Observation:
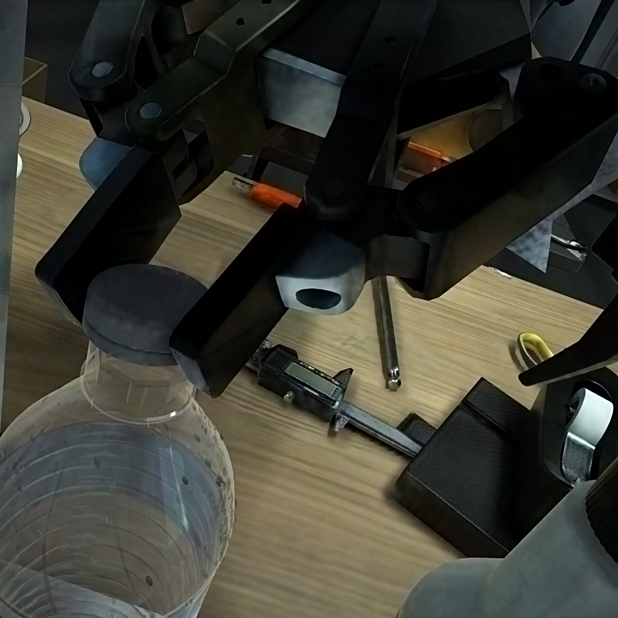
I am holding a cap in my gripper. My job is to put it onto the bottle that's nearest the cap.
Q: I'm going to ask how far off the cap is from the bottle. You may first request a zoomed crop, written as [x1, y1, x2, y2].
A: [50, 280, 250, 480]
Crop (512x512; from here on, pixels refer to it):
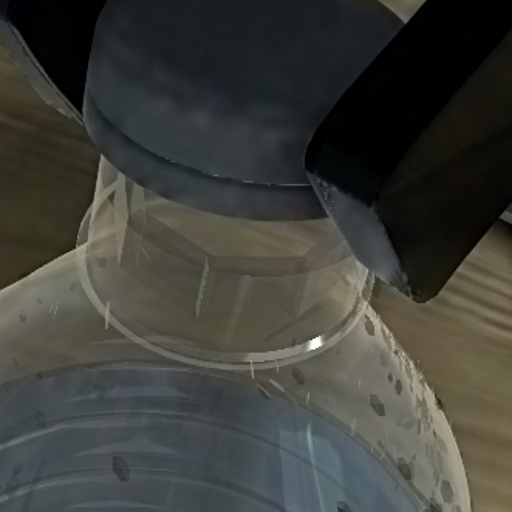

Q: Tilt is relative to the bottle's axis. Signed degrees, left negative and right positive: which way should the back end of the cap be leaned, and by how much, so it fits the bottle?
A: +2°

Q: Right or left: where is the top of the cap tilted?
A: left

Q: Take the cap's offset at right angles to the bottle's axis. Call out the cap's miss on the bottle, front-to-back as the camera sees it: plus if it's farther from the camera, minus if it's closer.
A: -1.4 mm

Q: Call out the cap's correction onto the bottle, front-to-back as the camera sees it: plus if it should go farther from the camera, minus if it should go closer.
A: +1.4 mm

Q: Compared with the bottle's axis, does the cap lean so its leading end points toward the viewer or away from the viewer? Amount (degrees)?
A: 7° toward

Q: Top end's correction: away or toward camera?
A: toward

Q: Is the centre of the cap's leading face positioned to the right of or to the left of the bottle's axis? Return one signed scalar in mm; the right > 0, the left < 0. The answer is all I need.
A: -0.6

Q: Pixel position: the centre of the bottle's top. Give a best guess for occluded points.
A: [245, 185]

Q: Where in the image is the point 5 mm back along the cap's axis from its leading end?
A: [261, 77]

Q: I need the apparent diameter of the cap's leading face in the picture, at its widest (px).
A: 333

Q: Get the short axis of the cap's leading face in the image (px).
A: 174

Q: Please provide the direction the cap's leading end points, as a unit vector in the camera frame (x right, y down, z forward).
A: [-0.27, 0.85, 0.46]

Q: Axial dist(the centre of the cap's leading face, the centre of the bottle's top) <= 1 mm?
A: no

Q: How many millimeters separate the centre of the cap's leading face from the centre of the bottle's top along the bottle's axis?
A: 7.5 mm

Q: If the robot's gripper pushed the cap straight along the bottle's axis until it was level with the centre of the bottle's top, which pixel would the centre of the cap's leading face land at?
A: [236, 195]

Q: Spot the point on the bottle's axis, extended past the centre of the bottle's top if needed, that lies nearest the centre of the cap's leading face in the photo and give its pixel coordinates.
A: [261, 119]
